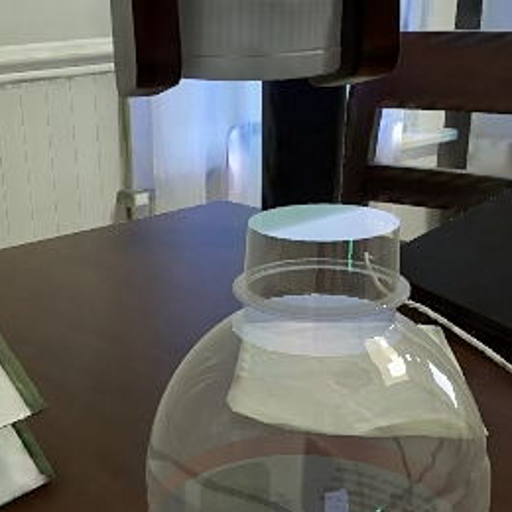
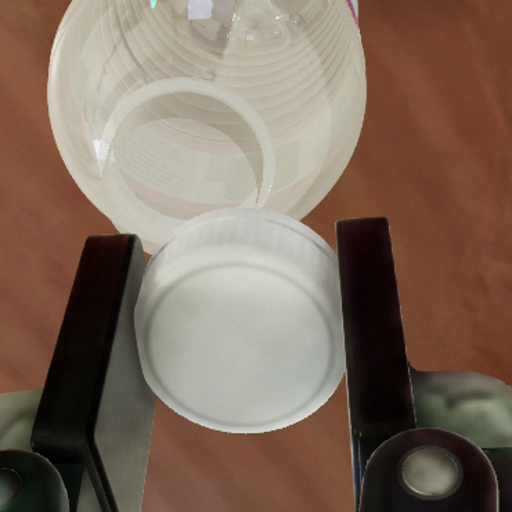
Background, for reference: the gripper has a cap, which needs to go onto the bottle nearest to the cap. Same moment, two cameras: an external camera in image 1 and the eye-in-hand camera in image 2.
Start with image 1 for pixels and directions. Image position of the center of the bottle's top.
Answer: (322, 221)
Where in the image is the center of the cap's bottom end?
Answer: (246, 68)
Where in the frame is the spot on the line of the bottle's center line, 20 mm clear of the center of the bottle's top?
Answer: (328, 93)
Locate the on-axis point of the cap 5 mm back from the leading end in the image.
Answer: (247, 34)
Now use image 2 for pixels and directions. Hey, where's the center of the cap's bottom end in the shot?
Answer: (245, 303)
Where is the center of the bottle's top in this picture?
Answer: (178, 192)
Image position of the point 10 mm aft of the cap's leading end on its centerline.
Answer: (239, 340)
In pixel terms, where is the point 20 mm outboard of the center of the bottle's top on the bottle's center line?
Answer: (161, 252)
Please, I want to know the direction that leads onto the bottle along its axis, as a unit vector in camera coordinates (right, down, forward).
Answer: [0.09, -0.47, 0.88]
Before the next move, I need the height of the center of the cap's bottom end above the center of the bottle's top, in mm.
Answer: 23.8
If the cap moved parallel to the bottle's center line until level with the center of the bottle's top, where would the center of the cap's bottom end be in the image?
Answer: (254, 225)
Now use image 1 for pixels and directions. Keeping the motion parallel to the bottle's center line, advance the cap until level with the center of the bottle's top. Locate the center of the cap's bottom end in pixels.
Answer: (245, 217)
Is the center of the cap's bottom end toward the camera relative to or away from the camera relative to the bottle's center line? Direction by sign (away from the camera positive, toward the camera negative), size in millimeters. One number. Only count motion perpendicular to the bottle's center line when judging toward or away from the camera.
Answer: 2.9
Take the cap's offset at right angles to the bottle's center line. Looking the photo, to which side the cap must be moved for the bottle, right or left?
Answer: Right
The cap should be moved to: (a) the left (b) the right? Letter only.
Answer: b
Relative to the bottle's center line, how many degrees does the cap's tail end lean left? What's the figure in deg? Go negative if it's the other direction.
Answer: -1
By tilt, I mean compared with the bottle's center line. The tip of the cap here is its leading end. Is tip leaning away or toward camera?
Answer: away
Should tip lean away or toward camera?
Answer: toward
